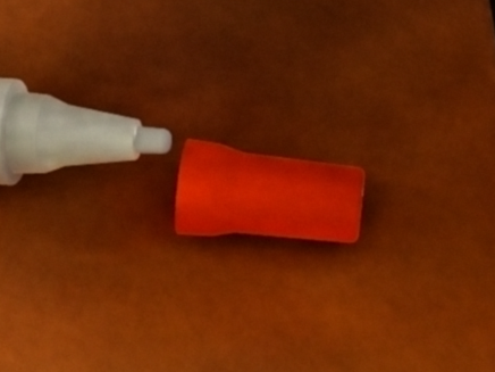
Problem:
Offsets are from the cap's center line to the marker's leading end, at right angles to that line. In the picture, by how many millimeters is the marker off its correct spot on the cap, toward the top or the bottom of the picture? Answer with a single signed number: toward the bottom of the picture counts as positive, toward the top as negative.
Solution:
-6.5 mm
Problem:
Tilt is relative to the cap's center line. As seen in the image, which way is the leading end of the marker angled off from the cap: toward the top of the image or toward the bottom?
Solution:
top
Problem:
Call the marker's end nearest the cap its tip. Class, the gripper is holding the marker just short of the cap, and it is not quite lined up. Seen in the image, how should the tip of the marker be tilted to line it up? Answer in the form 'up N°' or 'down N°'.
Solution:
down 2°
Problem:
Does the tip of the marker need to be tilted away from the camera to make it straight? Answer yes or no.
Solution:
yes
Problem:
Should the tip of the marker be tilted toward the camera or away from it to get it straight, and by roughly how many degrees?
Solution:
Away from the camera, 5°
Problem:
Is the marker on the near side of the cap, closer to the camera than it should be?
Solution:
Yes
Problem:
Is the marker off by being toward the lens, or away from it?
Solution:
Toward the lens, 7.1 mm.
